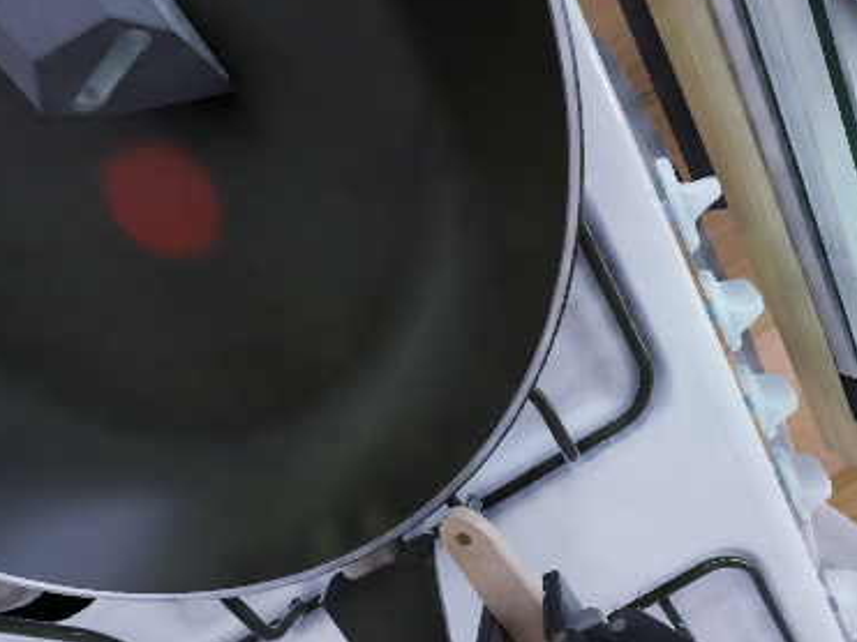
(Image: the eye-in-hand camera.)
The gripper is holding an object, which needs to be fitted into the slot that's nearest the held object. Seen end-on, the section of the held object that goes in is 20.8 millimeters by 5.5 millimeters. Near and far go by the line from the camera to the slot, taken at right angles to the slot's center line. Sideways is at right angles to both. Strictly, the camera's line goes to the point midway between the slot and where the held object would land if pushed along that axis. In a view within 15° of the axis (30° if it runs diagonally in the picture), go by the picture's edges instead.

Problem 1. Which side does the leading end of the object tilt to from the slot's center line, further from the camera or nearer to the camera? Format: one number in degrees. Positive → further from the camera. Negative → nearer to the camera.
3
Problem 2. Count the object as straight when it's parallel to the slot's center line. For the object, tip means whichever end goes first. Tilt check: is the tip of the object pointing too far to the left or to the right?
right
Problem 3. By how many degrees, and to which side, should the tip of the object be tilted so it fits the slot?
2° to the left
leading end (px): (450, 512)
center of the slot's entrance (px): (110, 72)
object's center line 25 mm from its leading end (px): (489, 565)
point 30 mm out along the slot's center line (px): (205, 192)
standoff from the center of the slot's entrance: 0.144 m
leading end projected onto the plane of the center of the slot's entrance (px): (97, 79)
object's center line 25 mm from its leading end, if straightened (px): (490, 561)
